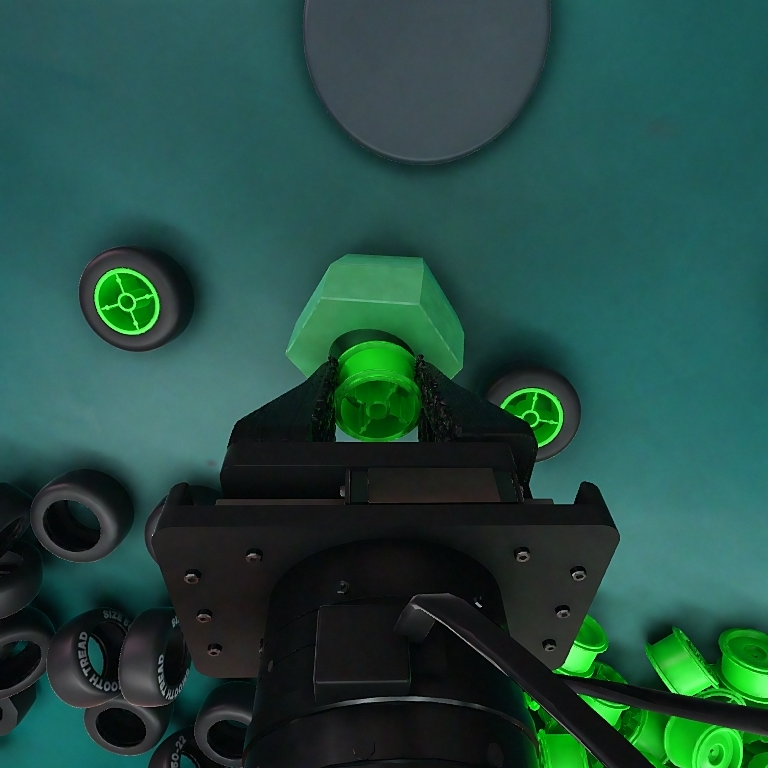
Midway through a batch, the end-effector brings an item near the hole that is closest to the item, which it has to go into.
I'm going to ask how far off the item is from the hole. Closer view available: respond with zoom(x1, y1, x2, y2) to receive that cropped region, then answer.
zoom(300, 280, 460, 440)
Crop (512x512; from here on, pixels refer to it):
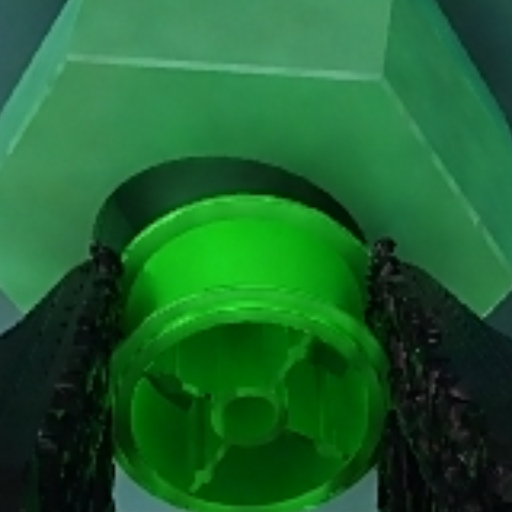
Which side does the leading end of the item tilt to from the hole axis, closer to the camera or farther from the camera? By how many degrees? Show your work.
Leading end at (244, 305)
20 mm back along its center line: (249, 408)
If it were straight, that would be at (220, 430)
The difference has a component of 23.3 px closer to the camera
At about 5.47 px/mm, that's 23.3 / 5.47 = 4.3 mm
Its rear end leans asin(4.3 / 20) = 12° that way, so its leading end points farther from the camera
So: farther, 12 deg
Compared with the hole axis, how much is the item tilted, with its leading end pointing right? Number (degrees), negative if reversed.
-8
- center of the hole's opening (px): (231, 262)
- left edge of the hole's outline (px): (91, 235)
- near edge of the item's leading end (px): (262, 188)
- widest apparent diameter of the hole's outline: 283 px
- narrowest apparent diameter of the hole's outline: 196 px
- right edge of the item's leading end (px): (379, 321)
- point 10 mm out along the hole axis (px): (220, 320)
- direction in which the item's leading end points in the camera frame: [-0.04, -0.60, 0.80]
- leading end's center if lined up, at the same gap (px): (223, 304)
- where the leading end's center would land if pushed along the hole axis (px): (251, 264)
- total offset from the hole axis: 2.6 mm
